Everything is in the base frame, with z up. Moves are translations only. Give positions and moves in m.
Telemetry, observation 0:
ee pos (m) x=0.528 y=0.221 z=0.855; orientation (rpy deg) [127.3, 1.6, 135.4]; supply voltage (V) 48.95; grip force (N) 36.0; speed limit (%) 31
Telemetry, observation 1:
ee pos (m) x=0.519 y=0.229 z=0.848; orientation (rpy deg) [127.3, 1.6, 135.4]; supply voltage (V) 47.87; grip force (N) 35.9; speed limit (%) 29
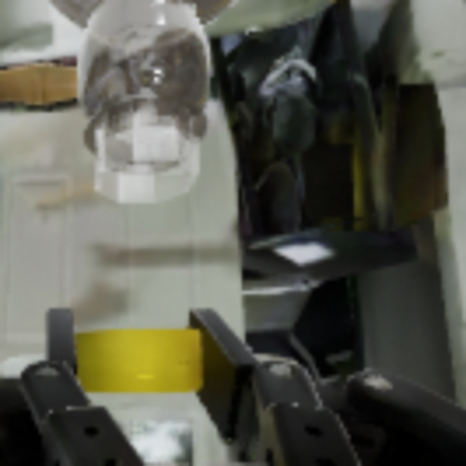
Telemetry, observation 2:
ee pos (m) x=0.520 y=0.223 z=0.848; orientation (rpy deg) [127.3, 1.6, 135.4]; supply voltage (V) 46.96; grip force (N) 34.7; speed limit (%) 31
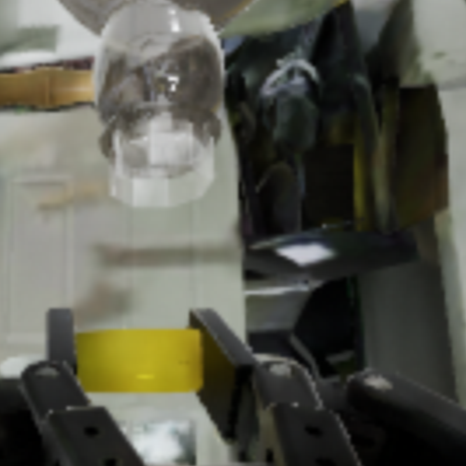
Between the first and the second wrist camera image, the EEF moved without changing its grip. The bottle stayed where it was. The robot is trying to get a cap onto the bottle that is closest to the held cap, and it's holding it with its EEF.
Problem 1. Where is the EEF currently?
x=0.520 y=0.223 z=0.848
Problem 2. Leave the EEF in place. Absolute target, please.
x=0.520 y=0.223 z=0.848
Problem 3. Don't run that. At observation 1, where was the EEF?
x=0.519 y=0.229 z=0.848
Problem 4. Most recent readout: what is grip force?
34.7 N
